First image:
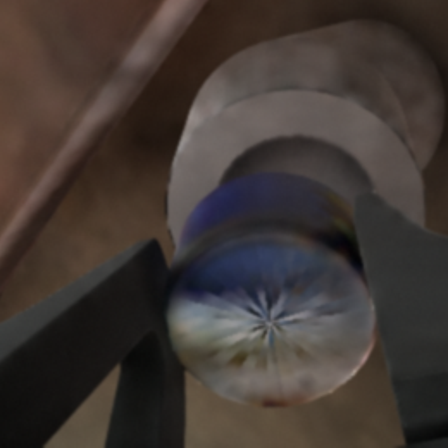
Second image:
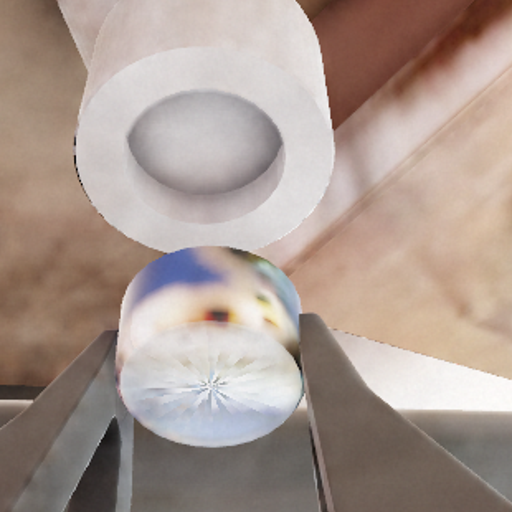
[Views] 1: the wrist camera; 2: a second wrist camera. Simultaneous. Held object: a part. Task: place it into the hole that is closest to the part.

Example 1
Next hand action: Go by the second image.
Shift the part 2 mm to the left and 8 mm toward the viewer. Then guide it straight in.
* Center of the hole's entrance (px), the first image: (295, 211)
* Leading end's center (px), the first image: (274, 262)
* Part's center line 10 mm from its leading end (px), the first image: (272, 297)
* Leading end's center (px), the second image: (211, 314)
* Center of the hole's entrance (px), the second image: (203, 159)
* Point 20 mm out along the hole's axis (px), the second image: (200, 225)
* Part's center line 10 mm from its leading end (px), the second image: (210, 358)
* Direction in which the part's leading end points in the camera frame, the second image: [0.02, -0.56, 0.83]
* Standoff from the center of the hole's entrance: 33 mm
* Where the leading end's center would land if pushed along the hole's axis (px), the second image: (214, 194)
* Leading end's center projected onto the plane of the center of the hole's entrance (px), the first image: (279, 172)
